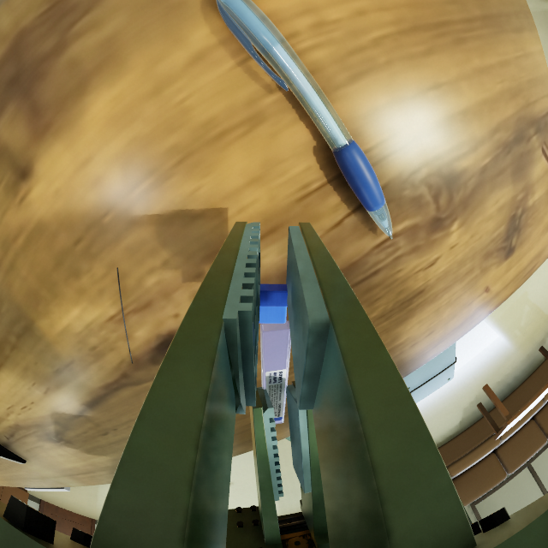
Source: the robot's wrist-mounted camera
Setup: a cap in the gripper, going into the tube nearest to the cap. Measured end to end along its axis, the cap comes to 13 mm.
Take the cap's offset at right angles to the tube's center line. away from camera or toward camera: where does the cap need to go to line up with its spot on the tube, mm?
away from camera, 1.7 mm
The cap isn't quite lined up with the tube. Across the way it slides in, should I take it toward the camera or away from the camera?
away
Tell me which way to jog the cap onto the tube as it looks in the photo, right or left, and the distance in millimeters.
Right, 1.5 millimeters
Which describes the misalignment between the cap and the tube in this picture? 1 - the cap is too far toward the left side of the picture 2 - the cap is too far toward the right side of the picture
1
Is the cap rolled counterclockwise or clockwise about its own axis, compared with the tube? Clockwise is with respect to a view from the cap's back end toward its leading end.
Clockwise
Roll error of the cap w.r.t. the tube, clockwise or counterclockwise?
Clockwise
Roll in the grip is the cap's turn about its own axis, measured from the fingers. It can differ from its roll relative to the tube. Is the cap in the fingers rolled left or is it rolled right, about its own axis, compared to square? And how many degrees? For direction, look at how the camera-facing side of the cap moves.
0°
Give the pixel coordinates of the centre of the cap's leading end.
(271, 320)
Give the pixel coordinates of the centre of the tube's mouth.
(276, 326)
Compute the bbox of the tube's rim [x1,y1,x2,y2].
[261, 321, 290, 331]
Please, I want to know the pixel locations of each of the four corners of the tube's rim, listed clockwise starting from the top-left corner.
(261, 324), (288, 321), (290, 328), (263, 331)
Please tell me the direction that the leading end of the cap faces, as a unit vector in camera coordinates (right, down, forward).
[-0.02, 0.89, 0.46]
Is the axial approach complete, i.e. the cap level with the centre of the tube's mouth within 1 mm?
No
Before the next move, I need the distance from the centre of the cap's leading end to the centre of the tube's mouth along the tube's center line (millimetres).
4.2 mm
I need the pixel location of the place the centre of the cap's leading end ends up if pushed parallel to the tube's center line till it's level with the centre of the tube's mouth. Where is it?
(271, 329)
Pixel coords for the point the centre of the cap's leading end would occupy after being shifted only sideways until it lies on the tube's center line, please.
(276, 317)
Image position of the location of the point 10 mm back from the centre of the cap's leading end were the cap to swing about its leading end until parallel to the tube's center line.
(271, 296)
